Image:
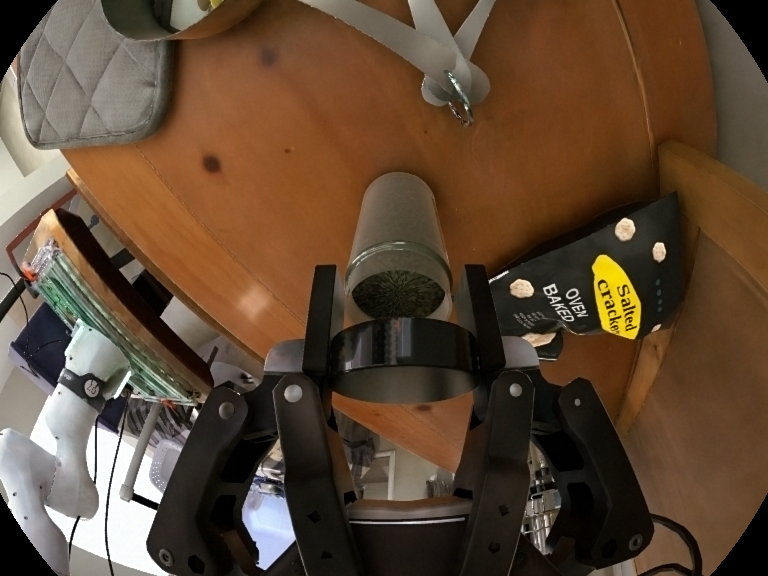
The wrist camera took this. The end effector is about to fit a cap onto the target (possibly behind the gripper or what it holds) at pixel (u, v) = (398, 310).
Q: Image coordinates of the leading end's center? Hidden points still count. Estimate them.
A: [403, 350]
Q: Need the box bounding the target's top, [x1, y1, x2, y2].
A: [344, 267, 452, 343]
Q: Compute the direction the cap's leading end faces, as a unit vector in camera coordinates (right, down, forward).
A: [0.02, -0.83, 0.56]
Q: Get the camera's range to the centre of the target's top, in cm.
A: 11.1 cm
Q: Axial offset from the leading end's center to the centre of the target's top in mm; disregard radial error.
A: 22.5 mm
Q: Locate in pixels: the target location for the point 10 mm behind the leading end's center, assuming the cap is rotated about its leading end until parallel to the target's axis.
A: [403, 378]
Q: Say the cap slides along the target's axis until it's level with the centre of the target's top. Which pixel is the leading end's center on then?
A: [403, 299]
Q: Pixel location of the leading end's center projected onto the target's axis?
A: [397, 360]
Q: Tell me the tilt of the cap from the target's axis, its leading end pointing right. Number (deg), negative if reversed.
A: -1
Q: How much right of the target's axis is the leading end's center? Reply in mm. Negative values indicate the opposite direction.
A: 1.9
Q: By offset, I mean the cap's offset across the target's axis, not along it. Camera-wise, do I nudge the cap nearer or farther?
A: farther
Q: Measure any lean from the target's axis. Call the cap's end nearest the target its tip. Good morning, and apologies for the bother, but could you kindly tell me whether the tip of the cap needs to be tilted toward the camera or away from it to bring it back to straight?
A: Away
